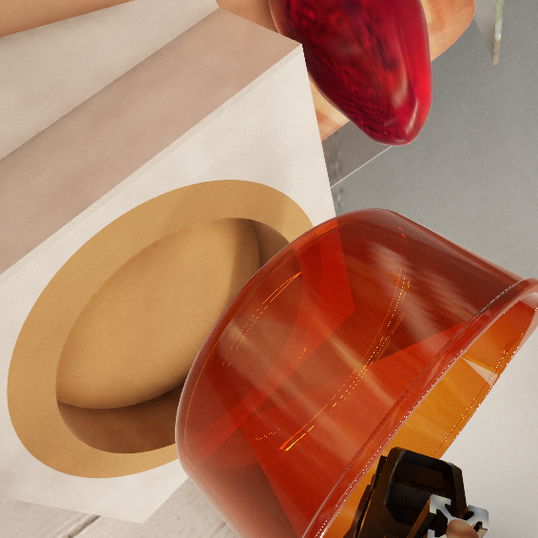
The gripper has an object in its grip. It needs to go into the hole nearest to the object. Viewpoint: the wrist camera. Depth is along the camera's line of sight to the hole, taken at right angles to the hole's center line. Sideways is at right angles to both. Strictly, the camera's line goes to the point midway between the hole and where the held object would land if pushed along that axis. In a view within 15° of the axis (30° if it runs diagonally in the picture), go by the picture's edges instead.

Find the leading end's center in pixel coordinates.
(306, 352)
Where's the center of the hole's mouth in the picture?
(203, 346)
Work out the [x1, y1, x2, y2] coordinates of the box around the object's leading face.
[171, 207, 402, 472]
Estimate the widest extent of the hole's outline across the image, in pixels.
289 px
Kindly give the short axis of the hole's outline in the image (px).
181 px
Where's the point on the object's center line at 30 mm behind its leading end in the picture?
(399, 427)
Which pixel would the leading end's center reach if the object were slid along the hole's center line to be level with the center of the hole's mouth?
(223, 285)
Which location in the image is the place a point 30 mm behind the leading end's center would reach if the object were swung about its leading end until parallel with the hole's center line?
(398, 427)
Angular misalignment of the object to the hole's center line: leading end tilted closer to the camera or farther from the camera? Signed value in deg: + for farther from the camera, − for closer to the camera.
-0.4
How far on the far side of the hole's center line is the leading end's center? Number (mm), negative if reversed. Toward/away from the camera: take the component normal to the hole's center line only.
-12
